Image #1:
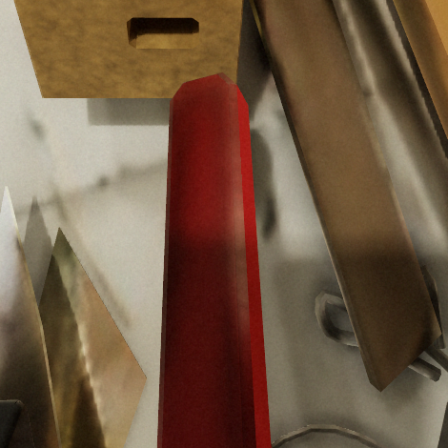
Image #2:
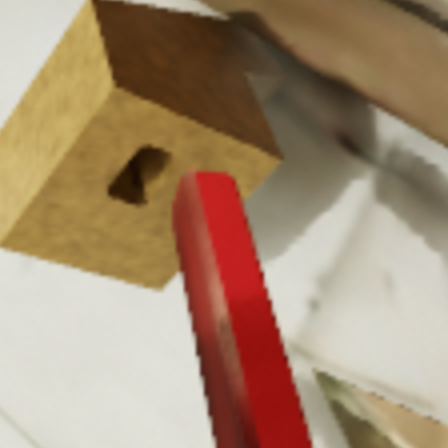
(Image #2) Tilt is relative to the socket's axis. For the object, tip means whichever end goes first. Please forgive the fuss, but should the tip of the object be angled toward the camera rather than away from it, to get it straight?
Yes

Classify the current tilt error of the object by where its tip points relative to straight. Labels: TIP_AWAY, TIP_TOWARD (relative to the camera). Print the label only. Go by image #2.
TIP_AWAY

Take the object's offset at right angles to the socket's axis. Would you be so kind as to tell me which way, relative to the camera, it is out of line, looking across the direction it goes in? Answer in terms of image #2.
Toward the camera

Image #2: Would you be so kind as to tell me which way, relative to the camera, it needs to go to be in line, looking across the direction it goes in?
Away from the camera

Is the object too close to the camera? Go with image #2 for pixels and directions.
Yes.

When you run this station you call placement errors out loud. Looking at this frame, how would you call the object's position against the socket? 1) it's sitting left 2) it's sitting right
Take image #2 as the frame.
2

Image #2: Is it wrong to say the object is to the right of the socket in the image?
No

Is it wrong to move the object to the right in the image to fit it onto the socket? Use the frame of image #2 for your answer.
Yes

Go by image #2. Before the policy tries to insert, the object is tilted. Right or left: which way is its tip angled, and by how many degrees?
Right, 4 degrees

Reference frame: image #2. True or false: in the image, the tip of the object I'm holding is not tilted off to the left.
True

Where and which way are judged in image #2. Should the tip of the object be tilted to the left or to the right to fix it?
The tip should be tilted to the left.

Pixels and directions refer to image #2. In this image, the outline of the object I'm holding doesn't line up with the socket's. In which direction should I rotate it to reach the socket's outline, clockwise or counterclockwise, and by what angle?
Clockwise, 22°.

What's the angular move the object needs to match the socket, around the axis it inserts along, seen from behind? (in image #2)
22 degrees clockwise

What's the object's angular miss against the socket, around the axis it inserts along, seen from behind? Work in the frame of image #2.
22 degrees counterclockwise
